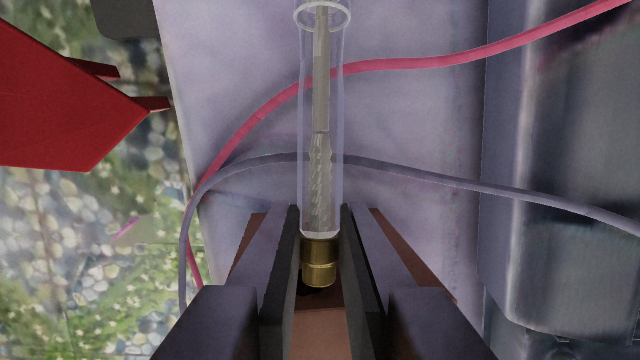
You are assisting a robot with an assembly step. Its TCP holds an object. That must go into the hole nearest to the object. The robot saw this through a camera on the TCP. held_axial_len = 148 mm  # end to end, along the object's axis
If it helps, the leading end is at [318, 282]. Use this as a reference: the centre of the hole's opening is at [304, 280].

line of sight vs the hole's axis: 55°
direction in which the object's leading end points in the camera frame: [-0.01, 1.00, 0.07]
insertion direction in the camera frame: [0.00, 0.97, 0.25]
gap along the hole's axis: 2.8 mm
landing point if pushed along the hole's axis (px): [318, 291]
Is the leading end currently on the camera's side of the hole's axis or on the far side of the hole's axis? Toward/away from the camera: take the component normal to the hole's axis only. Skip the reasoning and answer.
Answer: camera's side
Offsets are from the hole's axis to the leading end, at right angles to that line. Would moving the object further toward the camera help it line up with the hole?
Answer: No
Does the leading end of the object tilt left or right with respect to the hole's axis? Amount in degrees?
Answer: left, 1°
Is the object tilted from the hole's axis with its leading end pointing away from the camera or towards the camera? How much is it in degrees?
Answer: towards, 10°
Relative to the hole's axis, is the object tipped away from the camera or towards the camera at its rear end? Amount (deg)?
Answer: away, 10°
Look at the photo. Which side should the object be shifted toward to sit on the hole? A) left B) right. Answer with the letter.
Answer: A
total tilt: 11°
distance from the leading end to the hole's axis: 6.2 mm
